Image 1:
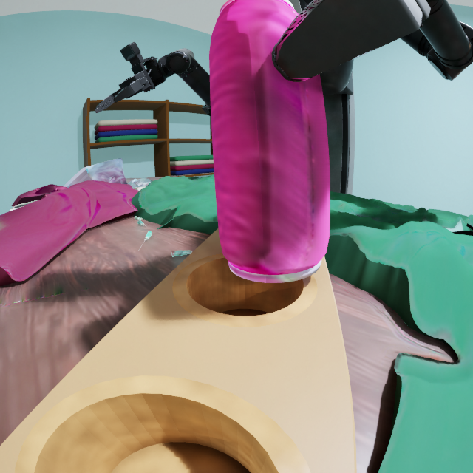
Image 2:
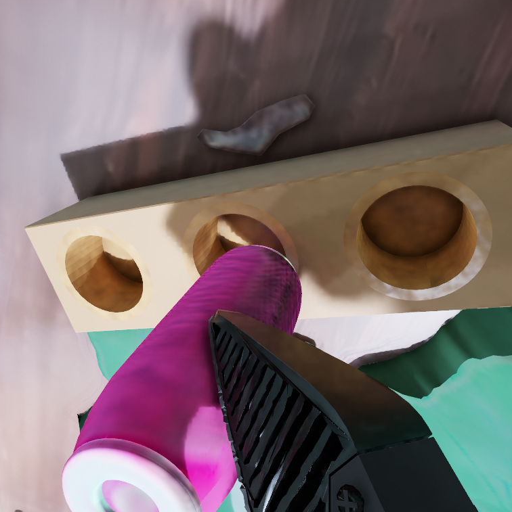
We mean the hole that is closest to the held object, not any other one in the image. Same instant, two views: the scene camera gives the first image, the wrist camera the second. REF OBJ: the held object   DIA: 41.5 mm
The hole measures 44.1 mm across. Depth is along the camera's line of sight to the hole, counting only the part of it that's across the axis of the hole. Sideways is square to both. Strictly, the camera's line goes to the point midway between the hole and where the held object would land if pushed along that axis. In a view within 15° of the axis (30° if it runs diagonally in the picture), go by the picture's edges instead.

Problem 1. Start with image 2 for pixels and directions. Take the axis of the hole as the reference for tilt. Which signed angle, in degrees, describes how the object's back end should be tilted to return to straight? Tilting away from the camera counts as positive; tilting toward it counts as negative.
+5°
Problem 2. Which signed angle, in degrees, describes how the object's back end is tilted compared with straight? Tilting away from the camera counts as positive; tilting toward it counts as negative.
-5°
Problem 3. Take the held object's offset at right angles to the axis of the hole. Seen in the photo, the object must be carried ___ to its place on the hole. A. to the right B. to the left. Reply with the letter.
B
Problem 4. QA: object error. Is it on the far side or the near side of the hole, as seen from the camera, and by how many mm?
Far side, 2 mm
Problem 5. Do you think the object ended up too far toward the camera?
No
